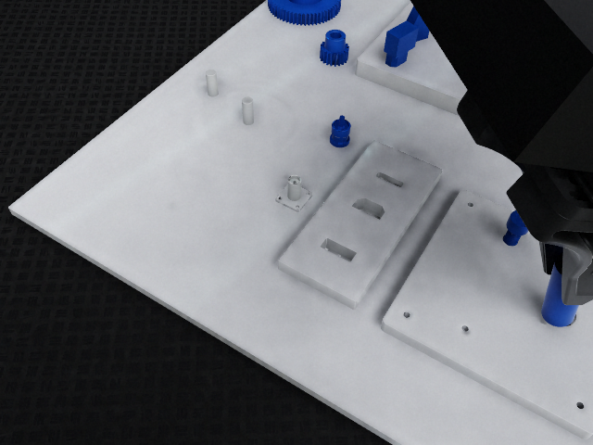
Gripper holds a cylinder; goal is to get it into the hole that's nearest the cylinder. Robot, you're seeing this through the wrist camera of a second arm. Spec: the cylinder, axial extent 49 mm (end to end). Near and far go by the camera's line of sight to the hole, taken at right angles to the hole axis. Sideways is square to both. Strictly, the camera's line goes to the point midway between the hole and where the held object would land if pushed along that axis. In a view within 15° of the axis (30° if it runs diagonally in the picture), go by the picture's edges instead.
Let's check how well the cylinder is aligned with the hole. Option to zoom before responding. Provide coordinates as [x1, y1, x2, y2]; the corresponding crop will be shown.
[493, 280, 593, 380]
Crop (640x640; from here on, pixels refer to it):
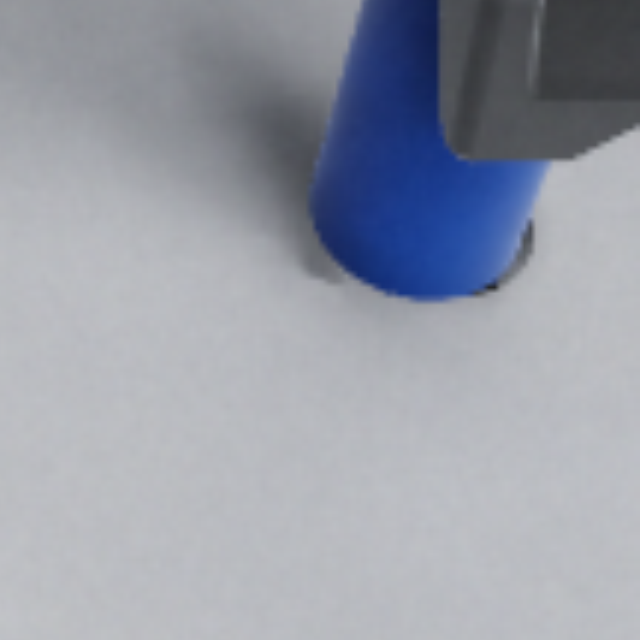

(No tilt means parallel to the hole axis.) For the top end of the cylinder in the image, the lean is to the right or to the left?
left

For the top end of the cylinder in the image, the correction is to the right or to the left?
right

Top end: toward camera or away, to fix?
away

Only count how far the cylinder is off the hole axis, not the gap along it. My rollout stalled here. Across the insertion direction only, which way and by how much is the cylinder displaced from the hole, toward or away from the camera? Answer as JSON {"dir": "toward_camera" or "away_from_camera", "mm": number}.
{"dir": "toward_camera", "mm": 5}
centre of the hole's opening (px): (425, 203)
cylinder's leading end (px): (413, 213)
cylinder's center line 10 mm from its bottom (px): (433, 155)
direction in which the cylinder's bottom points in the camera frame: [0.20, 0.58, 0.79]
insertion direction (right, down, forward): [-0.02, 0.63, 0.78]
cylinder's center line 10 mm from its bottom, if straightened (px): (460, 148)
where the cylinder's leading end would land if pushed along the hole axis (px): (393, 242)
